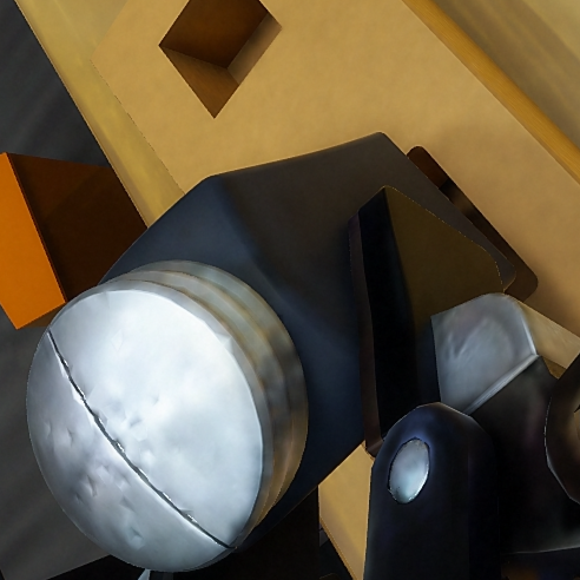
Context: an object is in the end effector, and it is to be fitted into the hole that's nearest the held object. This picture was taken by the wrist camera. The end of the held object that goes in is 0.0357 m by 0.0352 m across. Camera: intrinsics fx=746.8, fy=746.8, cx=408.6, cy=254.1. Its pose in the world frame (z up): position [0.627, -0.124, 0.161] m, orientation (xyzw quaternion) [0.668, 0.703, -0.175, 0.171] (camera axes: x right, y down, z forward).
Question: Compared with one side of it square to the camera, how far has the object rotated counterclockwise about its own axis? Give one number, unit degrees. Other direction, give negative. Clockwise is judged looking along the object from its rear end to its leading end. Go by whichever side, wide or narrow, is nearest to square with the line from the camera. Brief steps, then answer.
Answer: Across its leading end, its midline runs from (319, 196) to (454, 335)
Square to the camera, that would run from (331, 184) to (440, 346)
So it's rolled about 11° counterclockwise
Final answer: 11
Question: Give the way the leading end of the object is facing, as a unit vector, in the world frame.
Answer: [-0.25, -0.14, -0.96]
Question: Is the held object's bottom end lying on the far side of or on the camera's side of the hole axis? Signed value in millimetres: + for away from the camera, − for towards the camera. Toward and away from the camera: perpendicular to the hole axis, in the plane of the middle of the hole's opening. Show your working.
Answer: Leading end at (386, 265), hole at (411, 277)
Gap along the axis ≈ 6.9 mm
Pushed straight in, it lands at (404, 265)
Its miss has a component of 6.9 px away from the camera
Scale that way ≈ 4.68 px/mm
Offset = 6.9 / 4.68 = 1.5 mm
Final answer: 1.5
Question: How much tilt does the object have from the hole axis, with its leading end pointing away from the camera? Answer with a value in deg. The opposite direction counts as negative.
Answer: 7
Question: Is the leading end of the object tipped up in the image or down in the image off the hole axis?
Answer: Up
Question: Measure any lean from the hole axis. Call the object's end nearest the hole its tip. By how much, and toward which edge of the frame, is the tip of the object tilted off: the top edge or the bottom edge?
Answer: 15° toward the top edge
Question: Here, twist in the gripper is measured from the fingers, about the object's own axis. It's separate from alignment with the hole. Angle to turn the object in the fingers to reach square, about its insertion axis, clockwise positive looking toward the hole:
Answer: +4°
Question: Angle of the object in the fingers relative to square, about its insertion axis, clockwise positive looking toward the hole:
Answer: -4°
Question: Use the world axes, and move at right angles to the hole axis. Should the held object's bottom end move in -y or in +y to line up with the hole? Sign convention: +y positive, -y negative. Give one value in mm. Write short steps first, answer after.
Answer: Move down in the image ≈ 2.3 mm, along [1.00, 0.06, 0.00]
Move away from the camera ≈ -1.5 mm, along [0.06, -1.00, 0.00]
y: 2.3 × 0.06 + -1.5 × -1.0 = 1.6 mm
Final answer: 1.6
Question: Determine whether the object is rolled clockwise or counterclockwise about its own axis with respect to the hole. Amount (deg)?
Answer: 1° clockwise
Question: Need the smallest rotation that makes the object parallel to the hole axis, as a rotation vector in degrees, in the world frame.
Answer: [8, -14, 0]
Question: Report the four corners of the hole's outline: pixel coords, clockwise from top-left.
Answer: (417, 140), (543, 283), (405, 413), (300, 272)
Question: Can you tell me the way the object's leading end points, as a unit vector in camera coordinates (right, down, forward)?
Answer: [0.35, -0.24, 0.91]
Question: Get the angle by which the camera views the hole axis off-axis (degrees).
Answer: 28
